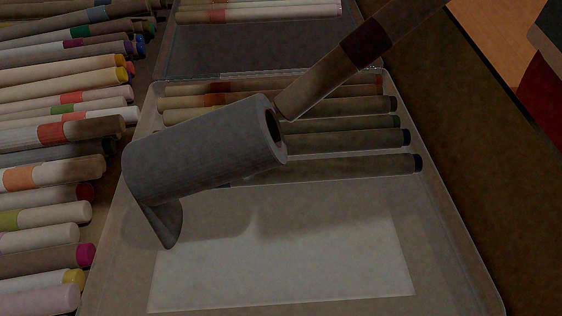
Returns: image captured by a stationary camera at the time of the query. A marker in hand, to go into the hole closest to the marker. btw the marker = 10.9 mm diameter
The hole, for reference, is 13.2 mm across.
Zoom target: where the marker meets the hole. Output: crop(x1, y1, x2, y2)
crop(240, 0, 420, 180)
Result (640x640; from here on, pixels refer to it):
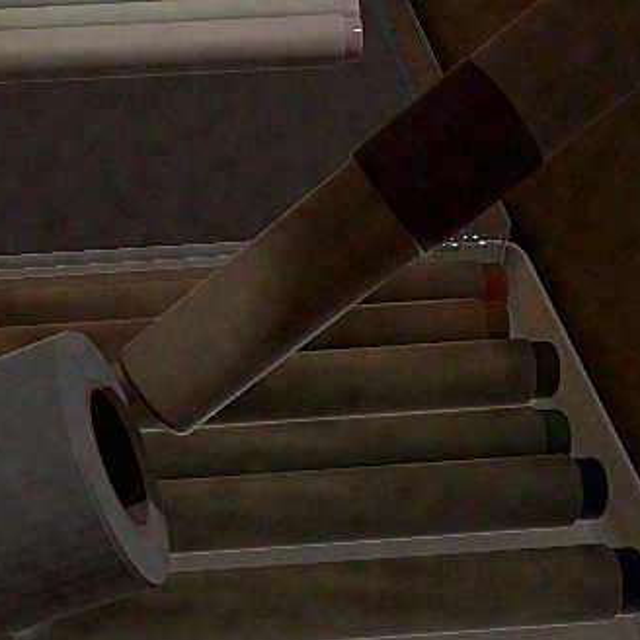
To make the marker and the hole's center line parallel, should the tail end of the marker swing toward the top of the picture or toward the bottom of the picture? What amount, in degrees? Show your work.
Leading end at (148, 397)
30 mm back along its center line: (423, 177)
If it were straight, that would be at (475, 279)
The difference has a component of 113.7 px toward the top of the picture
At about 12.03 px/mm, that's 113.7 / 12.03 = 9.5 mm
Its tail end leans asin(9.5 / 30) = 18° that way, so its leading end points toward the bottom of the picture
So: 18° down
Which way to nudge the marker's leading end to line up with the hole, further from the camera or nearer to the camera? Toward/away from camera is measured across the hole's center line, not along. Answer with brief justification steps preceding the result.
Leading end at (148, 397), hole at (120, 457)
Gap along the axis ≈ 4.0 mm
Pushed straight in, it lands at (108, 411)
Its miss has a component of 4.2 px further from the camera
Scale that way ≈ 2.54 px/mm
Offset = 4.2 / 2.54 = 1.7 mm
So: Nearer
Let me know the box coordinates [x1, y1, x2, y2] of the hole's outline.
[89, 388, 148, 526]
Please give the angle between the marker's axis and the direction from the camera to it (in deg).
78
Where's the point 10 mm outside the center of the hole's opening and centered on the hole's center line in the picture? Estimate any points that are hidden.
(223, 421)
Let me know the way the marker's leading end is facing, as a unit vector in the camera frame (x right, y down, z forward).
[-0.77, 0.58, 0.28]
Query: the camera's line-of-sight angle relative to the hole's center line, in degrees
77
